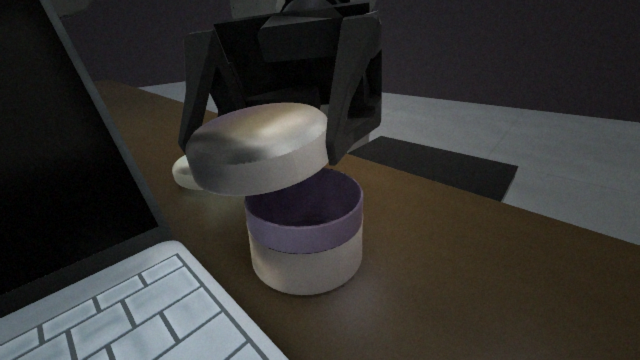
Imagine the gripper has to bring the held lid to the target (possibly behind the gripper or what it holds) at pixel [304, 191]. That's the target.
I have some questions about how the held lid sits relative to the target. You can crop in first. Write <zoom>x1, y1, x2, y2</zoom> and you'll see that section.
<zoom>110, 0, 450, 340</zoom>
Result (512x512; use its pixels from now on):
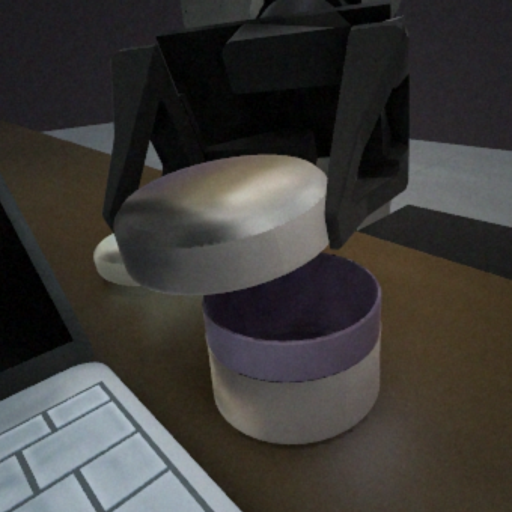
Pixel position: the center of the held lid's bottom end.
(234, 236)
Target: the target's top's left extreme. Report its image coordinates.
(201, 297)
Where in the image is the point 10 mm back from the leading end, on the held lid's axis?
(227, 209)
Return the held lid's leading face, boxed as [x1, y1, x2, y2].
[128, 194, 337, 299]
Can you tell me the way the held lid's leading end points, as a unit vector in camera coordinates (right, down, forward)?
[0.12, 0.83, 0.54]
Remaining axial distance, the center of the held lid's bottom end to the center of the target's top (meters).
0.0192 m
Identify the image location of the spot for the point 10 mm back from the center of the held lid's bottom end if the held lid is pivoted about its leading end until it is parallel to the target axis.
(231, 208)
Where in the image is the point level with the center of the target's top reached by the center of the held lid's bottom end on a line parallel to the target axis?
(240, 285)
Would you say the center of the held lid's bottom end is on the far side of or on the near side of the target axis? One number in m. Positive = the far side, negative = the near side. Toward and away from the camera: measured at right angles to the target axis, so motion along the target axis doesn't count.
0.0058
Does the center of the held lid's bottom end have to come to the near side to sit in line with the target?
Yes
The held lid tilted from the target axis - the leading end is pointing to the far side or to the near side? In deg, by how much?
Far side, 4°
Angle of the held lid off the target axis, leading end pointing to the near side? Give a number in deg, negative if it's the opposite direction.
-4
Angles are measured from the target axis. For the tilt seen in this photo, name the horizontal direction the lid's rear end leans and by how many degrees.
Left, 7°
